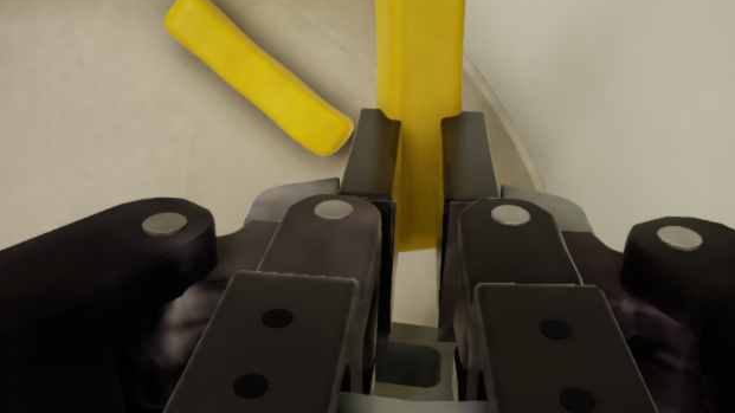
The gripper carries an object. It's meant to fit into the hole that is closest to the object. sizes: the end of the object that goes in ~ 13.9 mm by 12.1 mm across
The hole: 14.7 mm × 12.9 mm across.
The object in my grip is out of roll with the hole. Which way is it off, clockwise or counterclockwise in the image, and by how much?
Counterclockwise, by 21.4°.

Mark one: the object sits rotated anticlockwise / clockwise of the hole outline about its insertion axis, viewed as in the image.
anticlockwise

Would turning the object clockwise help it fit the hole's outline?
Yes.

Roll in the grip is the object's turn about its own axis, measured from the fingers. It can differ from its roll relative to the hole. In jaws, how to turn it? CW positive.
+22.6°

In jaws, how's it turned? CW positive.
-22.6°

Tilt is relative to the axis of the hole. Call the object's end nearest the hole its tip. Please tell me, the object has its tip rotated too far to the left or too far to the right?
Too far to the right.

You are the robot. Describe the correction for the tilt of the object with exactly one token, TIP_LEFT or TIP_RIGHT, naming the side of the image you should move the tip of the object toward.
TIP_LEFT

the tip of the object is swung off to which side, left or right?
right

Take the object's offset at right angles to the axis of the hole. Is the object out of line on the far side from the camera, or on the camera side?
On the camera side, 3.4 mm.

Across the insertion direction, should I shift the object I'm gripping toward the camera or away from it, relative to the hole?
I should shift it away from the camera.

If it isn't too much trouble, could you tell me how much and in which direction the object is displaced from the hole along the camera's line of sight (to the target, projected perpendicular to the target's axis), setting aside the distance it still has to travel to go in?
3.4 mm toward the camera

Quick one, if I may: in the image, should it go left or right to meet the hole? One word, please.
right

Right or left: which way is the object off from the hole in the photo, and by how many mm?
Left, 2.3 mm

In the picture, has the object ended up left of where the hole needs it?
Yes

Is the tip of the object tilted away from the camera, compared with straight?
No

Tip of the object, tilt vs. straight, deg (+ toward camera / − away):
6.0°
